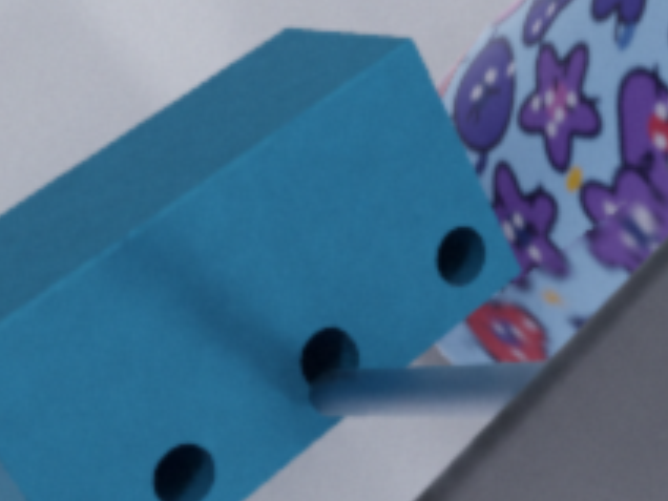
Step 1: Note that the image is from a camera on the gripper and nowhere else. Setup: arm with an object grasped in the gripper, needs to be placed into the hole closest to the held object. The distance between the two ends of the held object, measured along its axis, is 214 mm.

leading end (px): (330, 393)
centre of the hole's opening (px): (330, 360)
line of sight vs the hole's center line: 34°
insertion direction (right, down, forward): [-0.68, -0.15, 0.72]
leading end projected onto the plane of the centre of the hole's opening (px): (309, 386)
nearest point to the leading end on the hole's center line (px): (351, 367)
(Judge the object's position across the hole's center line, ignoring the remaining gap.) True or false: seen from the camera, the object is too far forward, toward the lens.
True
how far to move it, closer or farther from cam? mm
farther, 1.6 mm
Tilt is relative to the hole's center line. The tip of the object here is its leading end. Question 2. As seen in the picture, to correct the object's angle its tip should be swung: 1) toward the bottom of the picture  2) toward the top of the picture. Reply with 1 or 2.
2
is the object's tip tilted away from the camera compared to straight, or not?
yes
